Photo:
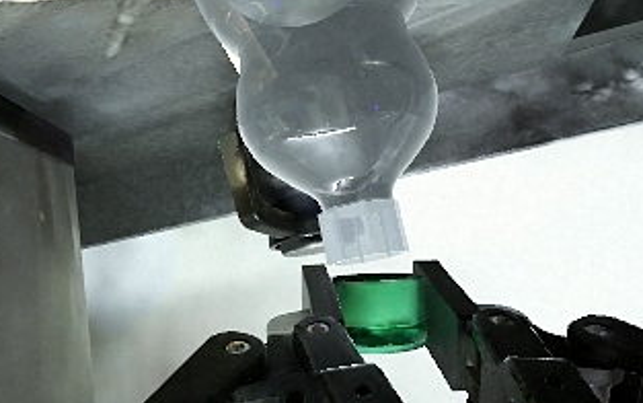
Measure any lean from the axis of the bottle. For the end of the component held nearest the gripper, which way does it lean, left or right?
left
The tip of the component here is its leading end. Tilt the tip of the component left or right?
Left
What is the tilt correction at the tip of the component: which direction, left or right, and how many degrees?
Left, 7.8°
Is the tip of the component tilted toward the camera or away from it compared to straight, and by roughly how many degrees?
Toward the camera, 8.1°
